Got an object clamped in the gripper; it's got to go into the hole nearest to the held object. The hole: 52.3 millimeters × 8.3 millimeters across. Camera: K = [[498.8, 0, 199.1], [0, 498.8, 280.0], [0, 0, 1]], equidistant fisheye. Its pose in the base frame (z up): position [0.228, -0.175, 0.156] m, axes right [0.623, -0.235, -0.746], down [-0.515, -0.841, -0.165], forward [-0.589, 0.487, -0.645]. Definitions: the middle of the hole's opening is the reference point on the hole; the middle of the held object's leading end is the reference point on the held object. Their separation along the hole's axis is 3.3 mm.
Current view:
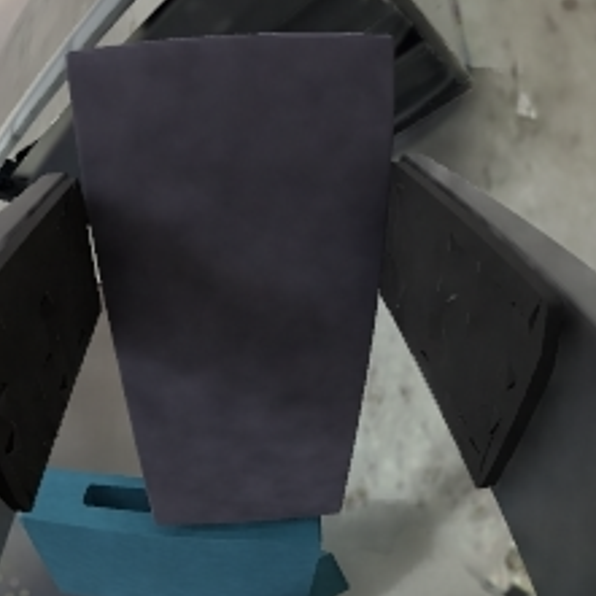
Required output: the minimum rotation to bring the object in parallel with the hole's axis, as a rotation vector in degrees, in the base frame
[-1, 1, 0]
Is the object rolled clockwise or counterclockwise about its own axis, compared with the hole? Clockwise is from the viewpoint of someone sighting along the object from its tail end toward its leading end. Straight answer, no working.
counterclockwise
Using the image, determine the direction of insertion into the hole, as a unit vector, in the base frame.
[-0.70, -0.52, -0.49]
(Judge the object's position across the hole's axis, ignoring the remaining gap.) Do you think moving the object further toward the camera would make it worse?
Yes
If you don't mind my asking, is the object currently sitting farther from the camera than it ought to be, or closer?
closer
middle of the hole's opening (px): (177, 502)
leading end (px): (248, 519)
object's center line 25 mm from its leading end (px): (247, 456)
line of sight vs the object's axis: 33°
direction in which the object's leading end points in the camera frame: [0.07, 0.87, 0.49]
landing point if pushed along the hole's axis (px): (248, 525)
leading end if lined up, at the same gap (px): (176, 495)
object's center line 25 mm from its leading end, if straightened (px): (249, 455)
